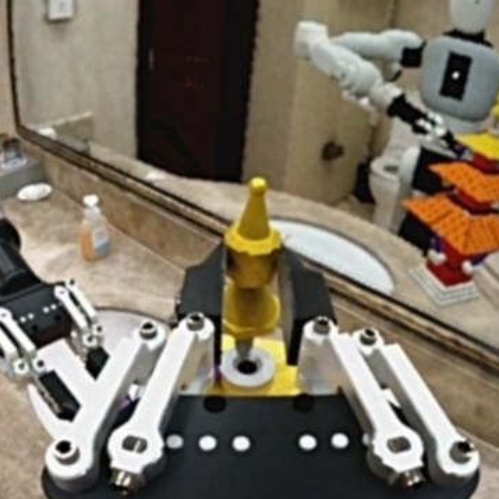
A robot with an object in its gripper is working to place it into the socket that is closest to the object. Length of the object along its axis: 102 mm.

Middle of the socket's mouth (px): (247, 364)
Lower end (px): (242, 358)
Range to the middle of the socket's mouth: 22.4 cm
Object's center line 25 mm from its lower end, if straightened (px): (245, 323)
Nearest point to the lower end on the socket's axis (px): (248, 359)
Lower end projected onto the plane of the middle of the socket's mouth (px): (242, 363)
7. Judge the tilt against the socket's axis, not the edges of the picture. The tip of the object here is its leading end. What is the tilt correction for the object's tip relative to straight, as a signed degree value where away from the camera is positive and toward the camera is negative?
-4°
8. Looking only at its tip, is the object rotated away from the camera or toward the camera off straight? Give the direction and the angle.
Away from the camera, 4°
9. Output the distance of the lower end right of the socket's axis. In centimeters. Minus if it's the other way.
-0.29
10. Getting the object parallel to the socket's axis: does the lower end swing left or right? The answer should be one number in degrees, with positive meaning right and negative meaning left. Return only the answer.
0
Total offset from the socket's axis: 0.29 cm
